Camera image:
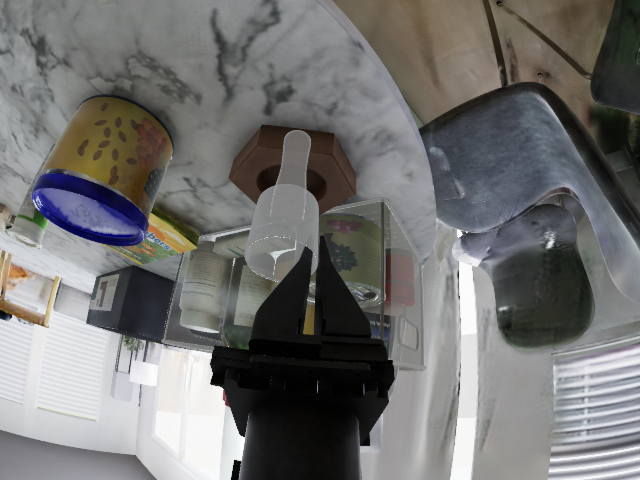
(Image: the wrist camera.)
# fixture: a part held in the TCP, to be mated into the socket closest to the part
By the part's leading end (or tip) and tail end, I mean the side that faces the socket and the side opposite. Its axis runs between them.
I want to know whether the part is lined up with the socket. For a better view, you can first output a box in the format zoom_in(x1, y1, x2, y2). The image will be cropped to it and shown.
zoom_in(220, 120, 410, 310)
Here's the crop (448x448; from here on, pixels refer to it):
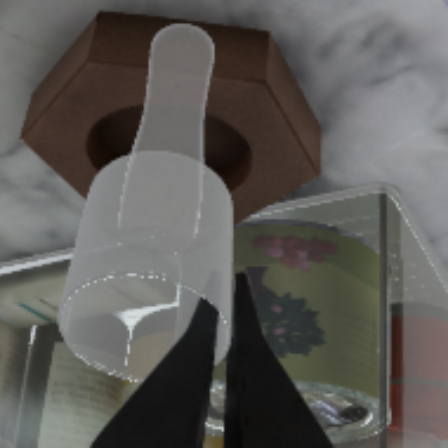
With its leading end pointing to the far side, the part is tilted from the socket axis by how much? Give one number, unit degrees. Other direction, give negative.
15.6
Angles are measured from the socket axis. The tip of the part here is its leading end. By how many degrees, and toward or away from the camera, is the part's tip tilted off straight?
15.6 degrees, away from the camera.
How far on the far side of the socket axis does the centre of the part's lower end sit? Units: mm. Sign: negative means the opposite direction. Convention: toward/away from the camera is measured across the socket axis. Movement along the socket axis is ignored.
13
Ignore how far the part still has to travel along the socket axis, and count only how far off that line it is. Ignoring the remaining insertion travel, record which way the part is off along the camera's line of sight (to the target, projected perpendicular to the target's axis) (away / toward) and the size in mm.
Away, 13 mm
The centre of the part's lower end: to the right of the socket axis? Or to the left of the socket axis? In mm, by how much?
0 mm
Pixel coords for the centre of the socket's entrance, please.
x=169, y=157
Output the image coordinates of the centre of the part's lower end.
x=160, y=203
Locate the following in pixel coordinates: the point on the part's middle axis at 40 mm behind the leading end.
x=145, y=309
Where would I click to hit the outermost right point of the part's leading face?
x=231, y=214
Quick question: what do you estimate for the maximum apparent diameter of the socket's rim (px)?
168 px
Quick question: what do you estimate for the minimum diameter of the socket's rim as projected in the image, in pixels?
95 px
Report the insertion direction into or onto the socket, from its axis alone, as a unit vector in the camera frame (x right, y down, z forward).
[0.08, -0.90, 0.42]
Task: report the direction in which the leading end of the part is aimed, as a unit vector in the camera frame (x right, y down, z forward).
[0.03, -0.76, 0.64]
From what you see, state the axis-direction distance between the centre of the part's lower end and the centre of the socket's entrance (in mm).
8 mm
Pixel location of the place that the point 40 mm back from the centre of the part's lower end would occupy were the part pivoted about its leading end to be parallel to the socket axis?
x=142, y=328
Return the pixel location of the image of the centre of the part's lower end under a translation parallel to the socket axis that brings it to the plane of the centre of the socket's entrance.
x=164, y=180
